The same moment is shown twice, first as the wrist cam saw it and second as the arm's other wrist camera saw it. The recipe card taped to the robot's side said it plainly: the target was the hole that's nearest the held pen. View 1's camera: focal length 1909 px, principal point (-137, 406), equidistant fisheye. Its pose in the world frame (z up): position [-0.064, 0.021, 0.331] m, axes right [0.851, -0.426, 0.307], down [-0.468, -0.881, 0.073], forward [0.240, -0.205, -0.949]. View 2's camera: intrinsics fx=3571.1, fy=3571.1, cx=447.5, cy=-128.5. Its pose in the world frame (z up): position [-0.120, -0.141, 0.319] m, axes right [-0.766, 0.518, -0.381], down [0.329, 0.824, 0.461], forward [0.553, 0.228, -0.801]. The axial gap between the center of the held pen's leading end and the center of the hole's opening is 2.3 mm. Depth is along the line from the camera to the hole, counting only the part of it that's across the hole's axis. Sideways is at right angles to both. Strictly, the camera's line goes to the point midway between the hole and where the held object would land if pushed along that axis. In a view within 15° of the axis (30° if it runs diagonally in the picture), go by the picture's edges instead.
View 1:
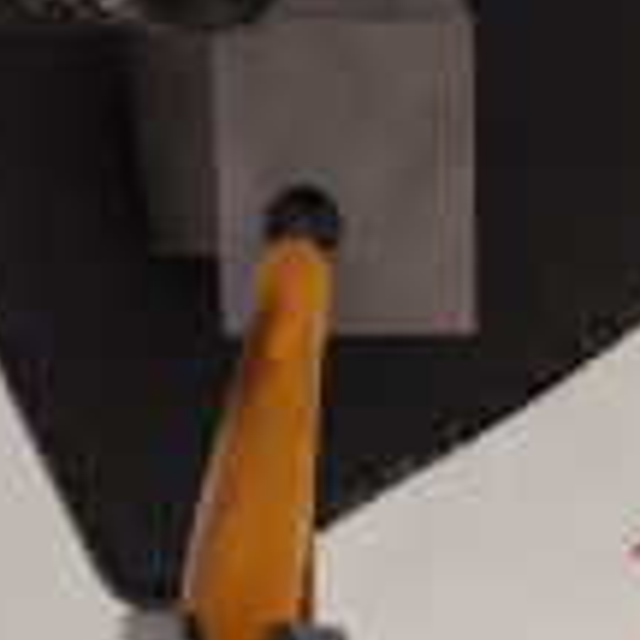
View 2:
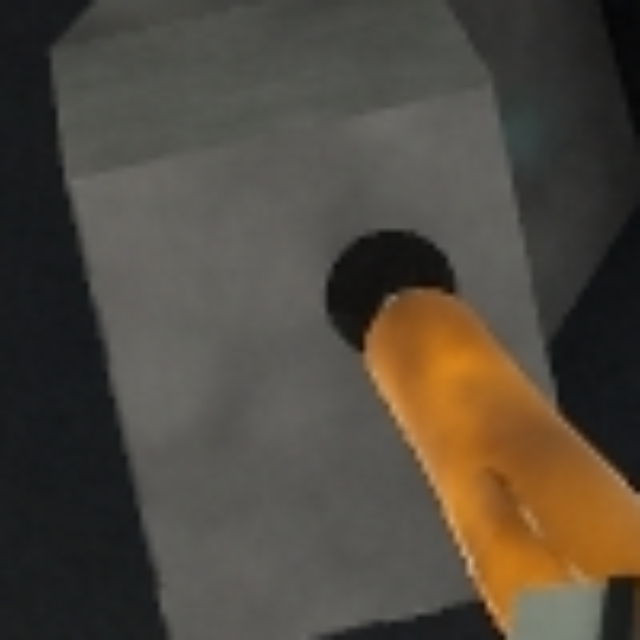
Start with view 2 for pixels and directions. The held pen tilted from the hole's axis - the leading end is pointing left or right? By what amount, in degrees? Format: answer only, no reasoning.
Left, 3°

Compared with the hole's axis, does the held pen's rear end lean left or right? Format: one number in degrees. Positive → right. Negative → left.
3

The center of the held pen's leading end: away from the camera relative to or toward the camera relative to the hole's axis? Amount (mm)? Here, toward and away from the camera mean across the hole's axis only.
Away, 0.5 mm

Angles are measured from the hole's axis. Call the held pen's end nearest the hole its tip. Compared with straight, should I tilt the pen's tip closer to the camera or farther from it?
Closer to the camera.
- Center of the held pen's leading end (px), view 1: (301, 226)
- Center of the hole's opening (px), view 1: (303, 225)
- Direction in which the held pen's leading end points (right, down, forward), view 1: [0.26, -0.44, 0.86]
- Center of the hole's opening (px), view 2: (390, 294)
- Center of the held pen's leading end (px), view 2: (396, 306)
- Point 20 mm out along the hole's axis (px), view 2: (420, 366)
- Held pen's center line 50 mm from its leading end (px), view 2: (481, 432)
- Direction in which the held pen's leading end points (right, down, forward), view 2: [-0.14, -0.07, 0.99]
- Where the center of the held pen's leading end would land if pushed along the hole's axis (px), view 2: (393, 298)
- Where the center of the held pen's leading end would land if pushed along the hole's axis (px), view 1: (302, 222)

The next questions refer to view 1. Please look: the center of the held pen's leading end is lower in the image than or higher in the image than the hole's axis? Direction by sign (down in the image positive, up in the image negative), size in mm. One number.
-0.5
